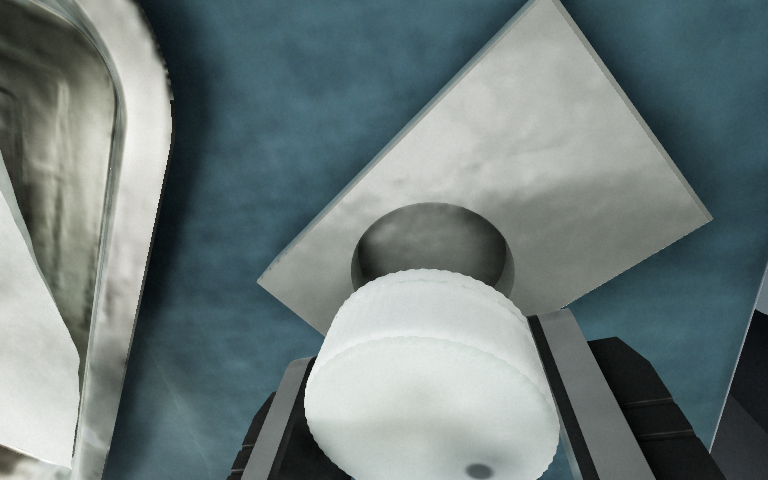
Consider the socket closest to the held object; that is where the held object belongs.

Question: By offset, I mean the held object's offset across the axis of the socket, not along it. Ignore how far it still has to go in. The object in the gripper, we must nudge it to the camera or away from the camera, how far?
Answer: To the camera, 3.3 mm.

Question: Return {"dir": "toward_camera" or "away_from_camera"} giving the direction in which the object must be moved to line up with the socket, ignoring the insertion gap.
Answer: {"dir": "toward_camera"}

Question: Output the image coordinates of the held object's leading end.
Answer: (429, 354)

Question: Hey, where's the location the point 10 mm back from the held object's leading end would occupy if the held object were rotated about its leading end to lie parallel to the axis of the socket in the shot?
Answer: (429, 395)

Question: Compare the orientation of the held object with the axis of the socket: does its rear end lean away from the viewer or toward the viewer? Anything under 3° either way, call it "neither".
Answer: neither

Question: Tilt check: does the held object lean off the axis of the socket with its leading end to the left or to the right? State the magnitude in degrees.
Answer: 3° right

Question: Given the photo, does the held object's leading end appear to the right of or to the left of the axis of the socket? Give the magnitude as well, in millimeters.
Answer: 0.4 mm left

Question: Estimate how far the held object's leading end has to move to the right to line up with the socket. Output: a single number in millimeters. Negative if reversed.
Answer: 0.4

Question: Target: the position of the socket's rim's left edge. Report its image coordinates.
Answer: (351, 277)

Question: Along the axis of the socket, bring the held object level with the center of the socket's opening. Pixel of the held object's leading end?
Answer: (428, 288)

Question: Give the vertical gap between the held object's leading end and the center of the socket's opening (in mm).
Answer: 23.3

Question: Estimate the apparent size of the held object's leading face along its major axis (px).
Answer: 207

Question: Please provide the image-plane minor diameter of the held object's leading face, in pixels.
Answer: 154

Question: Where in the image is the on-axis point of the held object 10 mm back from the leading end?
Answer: (426, 395)
